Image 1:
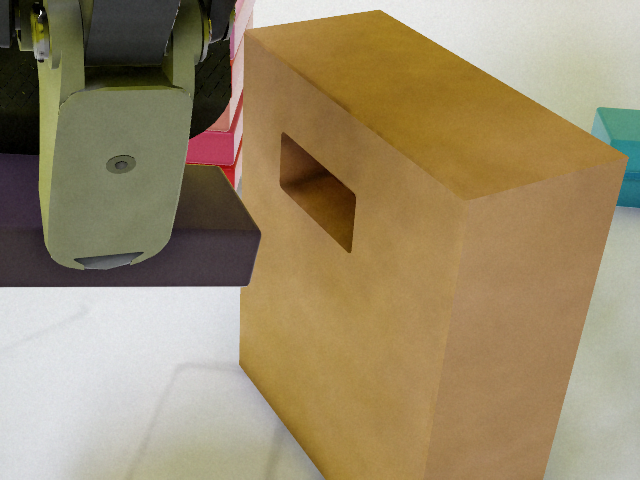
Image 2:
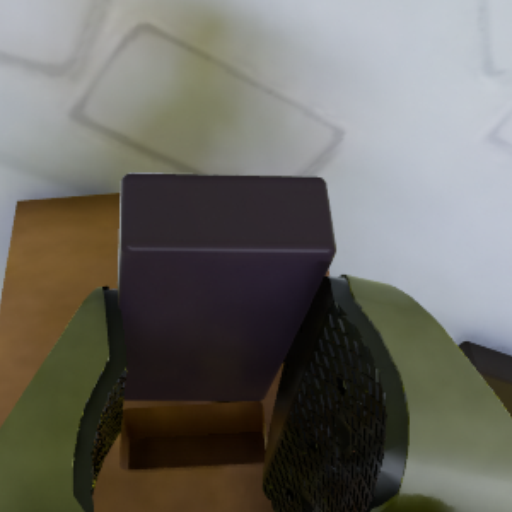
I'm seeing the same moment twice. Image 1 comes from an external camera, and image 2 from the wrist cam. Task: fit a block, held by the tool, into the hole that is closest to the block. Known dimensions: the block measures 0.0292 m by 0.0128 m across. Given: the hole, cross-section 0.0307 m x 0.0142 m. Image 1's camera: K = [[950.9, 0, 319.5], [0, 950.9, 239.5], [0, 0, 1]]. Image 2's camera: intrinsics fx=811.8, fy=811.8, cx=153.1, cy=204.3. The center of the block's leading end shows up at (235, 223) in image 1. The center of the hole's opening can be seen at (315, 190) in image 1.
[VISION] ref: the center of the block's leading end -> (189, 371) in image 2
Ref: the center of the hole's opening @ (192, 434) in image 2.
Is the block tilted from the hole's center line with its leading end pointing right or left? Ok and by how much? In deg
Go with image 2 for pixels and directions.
8° left
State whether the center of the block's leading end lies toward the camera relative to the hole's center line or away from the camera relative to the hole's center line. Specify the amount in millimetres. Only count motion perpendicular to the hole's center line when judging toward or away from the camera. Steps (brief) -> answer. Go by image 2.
Image 2: leading end at (189, 371), hole at (192, 434)
Image 1: leading end at (235, 223), hole at (315, 190)
Let g be the gap along the axis, d the offset away from image 2's camera, and s the offset to the right in image 2
s ≈ 1.1 mm
In image 2 it looks 12.0 mm out along the axis: 0.48 g + 0.88 d - 0.01 s = 12.0
In image 1 it looks 17.3 mm out along the axis: 0.89 g + 0.22 d + 0.4 s = 17.3
Solving: g = 18.0 mm, d = 3.8 mm
Final answer: 3.8 mm away
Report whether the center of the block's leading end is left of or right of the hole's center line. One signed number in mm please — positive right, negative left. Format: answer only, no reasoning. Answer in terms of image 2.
1.1
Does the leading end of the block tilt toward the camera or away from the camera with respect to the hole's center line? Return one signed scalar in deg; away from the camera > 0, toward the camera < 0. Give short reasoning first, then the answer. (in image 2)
Leading end at (189, 371)
50 mm back along its center line: (219, 245)
If it were straight, that would be at (163, 193)
The difference has a component of 52.0 px toward the camera
At about 4.85 px/mm, that's 52.0 / 4.85 = 10.7 mm
Its rear end leans asin(10.7 / 50) = 12° that way, so its leading end points away from the camera
Final answer: 12
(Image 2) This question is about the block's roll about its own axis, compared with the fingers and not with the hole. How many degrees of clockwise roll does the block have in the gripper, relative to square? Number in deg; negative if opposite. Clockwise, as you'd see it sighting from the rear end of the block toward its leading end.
-2
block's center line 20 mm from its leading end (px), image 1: (139, 221)
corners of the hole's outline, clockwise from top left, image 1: (281, 129), (356, 195), (351, 255), (279, 186)
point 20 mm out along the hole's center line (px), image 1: (228, 211)
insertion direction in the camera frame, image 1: [0.86, -0.23, 0.45]
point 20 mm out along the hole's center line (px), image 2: (185, 383)
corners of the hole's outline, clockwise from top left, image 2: (121, 408), (262, 400), (269, 462), (119, 470)
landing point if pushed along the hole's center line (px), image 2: (195, 417)
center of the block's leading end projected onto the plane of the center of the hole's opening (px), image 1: (312, 204)
